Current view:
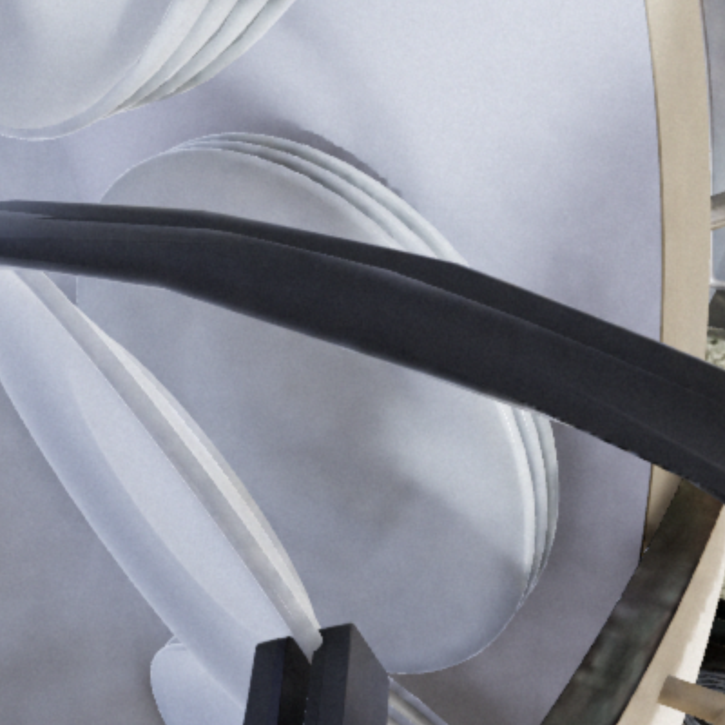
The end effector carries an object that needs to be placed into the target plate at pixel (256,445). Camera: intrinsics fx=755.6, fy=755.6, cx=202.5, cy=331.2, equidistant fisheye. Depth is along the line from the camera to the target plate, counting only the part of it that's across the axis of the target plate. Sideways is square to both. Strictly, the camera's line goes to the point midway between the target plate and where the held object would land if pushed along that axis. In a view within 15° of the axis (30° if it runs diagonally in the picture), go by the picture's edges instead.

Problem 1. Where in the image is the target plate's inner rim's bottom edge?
(419, 664)
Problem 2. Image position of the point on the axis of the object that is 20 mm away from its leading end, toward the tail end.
(133, 530)
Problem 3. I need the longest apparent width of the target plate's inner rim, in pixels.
569 px
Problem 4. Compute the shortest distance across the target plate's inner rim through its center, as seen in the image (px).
332 px
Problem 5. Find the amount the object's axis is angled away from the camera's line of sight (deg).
78.1°
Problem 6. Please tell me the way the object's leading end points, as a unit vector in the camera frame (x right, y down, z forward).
[0.78, -0.52, 0.34]
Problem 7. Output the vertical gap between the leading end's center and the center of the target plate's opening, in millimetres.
43 mm
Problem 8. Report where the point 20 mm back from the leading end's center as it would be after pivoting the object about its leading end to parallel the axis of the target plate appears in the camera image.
(136, 528)
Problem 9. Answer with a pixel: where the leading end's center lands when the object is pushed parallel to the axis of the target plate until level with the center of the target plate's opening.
(273, 429)
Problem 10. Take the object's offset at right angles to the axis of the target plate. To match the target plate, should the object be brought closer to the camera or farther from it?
Farther
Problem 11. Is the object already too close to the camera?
Yes
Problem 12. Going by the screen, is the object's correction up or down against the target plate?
The correction is down on the screen.
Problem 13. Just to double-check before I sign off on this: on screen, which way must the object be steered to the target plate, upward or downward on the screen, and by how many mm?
Downward, 1 mm
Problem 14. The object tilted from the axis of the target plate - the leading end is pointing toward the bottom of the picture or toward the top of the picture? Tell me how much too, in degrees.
up, 0.5°
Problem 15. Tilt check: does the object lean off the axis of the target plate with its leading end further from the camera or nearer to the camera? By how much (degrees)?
nearer, 13.8°
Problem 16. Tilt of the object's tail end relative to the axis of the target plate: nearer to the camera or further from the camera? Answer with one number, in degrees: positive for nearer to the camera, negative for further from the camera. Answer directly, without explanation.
-13.8
